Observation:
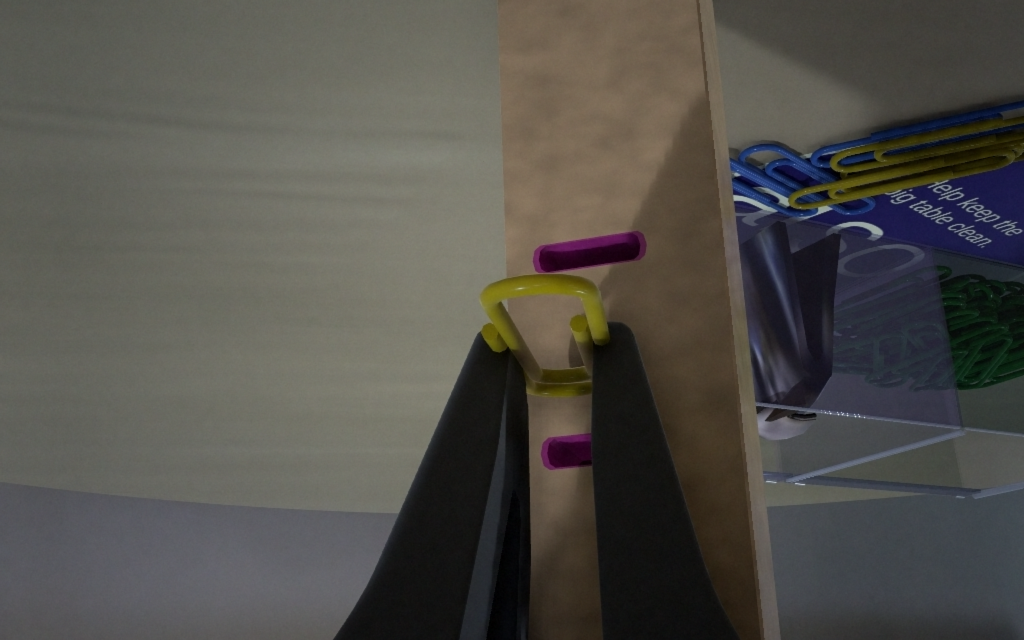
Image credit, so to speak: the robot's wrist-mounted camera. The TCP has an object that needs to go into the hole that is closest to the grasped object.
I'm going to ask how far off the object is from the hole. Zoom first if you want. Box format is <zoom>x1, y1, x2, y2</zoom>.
<zoom>310, 130, 700, 520</zoom>
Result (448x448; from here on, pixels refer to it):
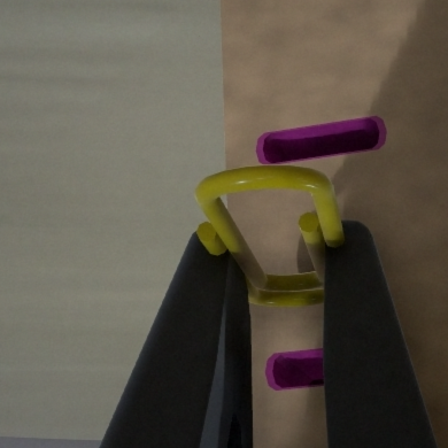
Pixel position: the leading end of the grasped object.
(302, 299)
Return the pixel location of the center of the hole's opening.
(333, 365)
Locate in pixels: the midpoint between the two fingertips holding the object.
(286, 259)
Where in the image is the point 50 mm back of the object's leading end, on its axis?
(244, 177)
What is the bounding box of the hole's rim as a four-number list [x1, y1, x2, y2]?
[272, 343, 396, 387]
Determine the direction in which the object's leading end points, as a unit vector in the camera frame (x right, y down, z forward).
[0.13, 0.22, 0.97]
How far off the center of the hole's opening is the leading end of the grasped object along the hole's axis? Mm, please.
1.9 mm
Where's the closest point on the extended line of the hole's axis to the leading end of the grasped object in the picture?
(329, 362)
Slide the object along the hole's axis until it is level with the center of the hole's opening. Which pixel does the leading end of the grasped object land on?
(307, 304)
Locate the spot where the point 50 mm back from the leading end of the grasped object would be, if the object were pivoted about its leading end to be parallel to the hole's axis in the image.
(110, 114)
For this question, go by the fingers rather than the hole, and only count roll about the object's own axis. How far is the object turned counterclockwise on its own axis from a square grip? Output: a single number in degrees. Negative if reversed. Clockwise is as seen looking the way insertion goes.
+2
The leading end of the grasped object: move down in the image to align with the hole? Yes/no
Yes
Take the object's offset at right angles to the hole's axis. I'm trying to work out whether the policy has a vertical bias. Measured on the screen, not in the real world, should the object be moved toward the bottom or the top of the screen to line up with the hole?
Bottom
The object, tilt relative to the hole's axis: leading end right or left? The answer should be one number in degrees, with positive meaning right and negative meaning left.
-10
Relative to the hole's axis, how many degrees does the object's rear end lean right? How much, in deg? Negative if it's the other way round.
+10
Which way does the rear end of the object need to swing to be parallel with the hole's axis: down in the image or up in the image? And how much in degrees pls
Up, 6°
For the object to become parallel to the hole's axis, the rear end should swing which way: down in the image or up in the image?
Up
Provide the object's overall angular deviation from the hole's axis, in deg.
12°
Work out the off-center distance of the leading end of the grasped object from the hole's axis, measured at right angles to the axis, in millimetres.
7.1 mm
